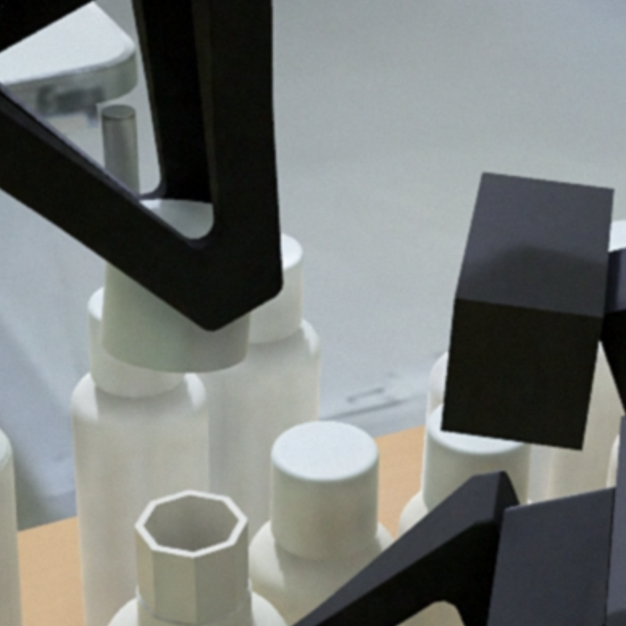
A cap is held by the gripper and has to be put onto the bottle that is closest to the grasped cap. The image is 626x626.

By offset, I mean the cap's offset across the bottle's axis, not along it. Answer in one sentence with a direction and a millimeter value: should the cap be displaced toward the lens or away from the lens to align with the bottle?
It should be displaced 4 mm toward the lens.
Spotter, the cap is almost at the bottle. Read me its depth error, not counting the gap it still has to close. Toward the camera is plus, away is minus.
-4 mm
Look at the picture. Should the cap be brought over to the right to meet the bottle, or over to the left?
right
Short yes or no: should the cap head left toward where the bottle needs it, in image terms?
No
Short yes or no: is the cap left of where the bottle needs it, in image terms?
Yes
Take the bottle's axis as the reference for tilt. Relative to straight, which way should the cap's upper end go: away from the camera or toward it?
Its upper end should go toward the camera.
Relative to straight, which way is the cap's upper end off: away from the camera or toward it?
Its upper end is off away from the camera.
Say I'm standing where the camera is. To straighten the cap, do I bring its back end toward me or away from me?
Toward
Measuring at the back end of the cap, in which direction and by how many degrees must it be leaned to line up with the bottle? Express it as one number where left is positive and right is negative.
+6°
